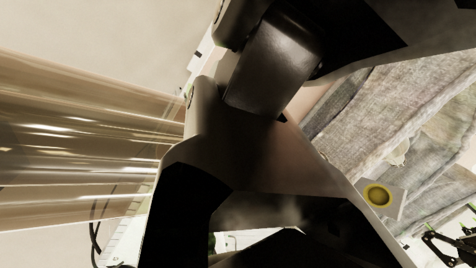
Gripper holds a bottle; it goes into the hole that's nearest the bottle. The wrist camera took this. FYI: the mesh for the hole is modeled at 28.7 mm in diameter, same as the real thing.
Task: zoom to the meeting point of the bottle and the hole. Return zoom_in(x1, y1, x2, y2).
zoom_in(290, 120, 420, 250)
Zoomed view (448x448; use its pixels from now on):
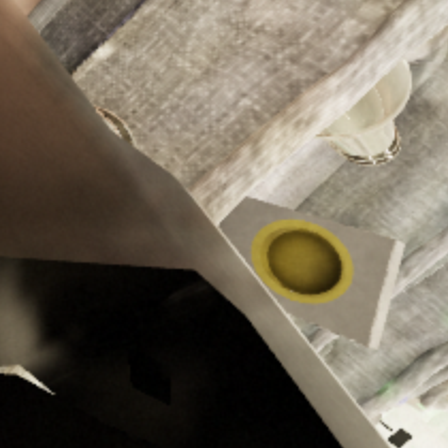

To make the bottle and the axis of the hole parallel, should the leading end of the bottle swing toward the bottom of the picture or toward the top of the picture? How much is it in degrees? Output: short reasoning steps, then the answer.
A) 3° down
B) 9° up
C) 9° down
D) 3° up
Leading end at [91, 154]
10 mm back along its center line: [71, 152]
If it were straight, that would be at [71, 145]
The difference has a component of 6.1 px toward the bottom of the picture
At about 3.75 px/mm, that's 6.1 / 3.75 = 1.6 mm
Its rear end leans asin(1.6 / 10) = 9° that way, so its leading end points toward the top of the picture
So: C

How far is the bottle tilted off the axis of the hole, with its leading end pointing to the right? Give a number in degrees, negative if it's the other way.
4

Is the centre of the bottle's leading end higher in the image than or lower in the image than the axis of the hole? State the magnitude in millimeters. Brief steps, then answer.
Leading end at [91, 154], hole at [299, 260]
Gap along the axis ≈ 183.9 mm
Pushed straight in, it lands at [305, 245]
Its miss has a component of 14.6 px toward the top of the picture
Scale that way ≈ 2.55 px/mm
Offset = 14.6 / 2.55 = 5.7 mm
So: 5.7 mm higher

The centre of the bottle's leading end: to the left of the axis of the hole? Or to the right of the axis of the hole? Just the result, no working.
right
